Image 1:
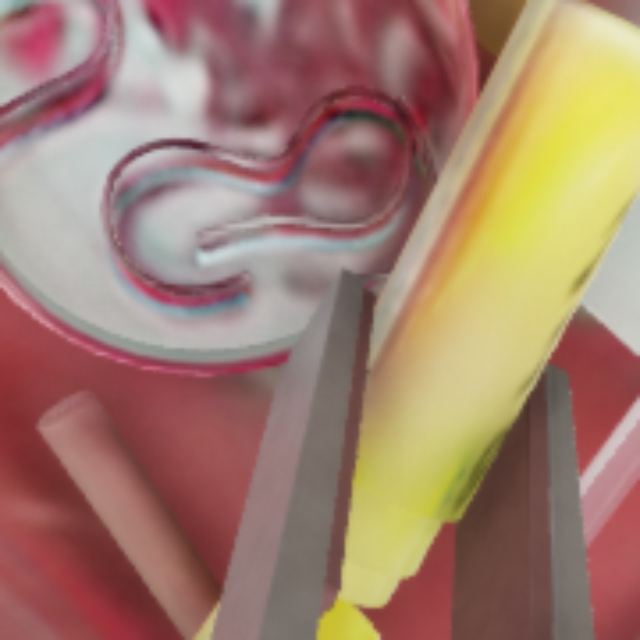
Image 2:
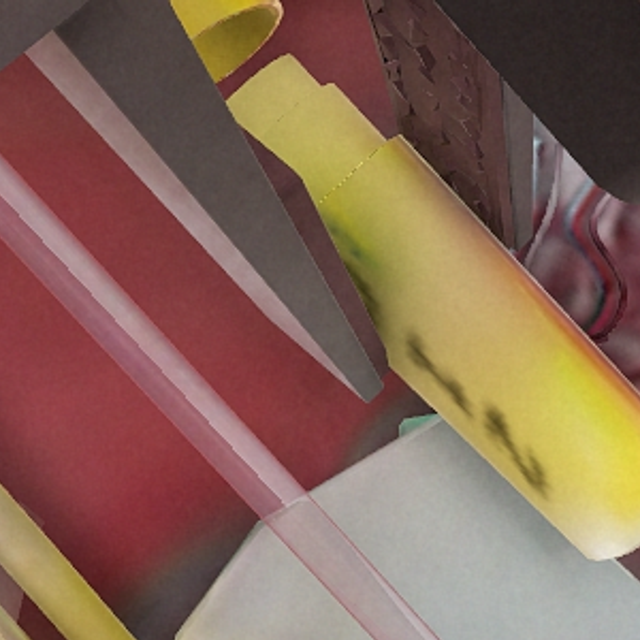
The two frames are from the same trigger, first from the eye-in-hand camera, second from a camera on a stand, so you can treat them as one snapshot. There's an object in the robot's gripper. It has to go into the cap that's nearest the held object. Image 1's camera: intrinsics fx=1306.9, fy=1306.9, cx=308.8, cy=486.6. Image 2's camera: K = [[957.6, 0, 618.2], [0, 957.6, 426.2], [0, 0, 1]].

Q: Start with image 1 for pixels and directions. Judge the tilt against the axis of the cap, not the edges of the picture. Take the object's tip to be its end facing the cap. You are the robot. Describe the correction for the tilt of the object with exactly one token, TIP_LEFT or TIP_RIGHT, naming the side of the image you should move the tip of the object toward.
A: TIP_LEFT
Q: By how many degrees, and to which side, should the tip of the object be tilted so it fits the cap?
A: 7° to the left
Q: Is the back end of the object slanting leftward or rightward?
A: It slants leftward.
